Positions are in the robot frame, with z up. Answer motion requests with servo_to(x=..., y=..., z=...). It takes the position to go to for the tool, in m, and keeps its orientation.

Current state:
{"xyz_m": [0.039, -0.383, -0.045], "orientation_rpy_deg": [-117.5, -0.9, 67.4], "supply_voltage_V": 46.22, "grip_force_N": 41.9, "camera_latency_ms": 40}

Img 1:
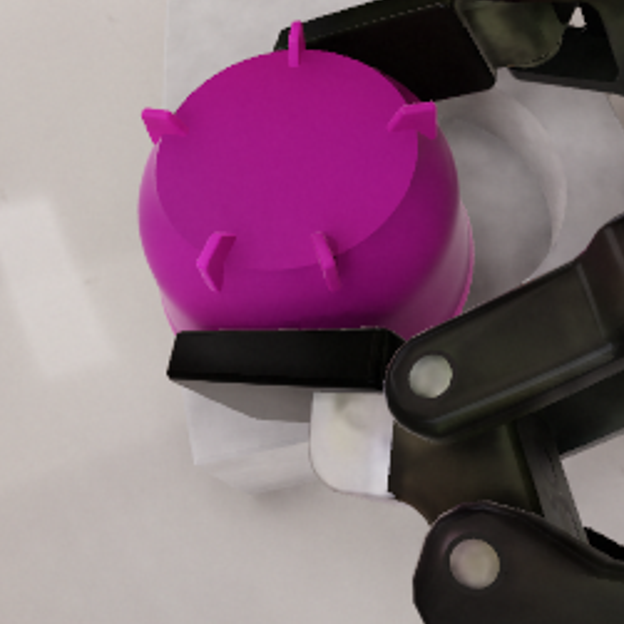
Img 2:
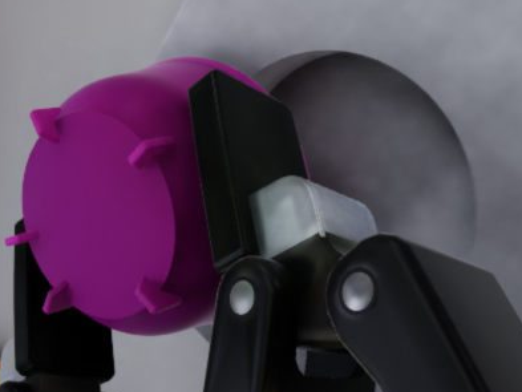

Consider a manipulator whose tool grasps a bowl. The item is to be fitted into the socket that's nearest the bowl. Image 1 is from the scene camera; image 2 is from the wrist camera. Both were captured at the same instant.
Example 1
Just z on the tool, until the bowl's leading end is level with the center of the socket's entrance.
servo_to(x=0.039, y=-0.383, z=-0.052)
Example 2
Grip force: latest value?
41.9 N
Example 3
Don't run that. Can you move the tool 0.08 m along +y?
servo_to(x=0.039, y=-0.303, z=-0.045)
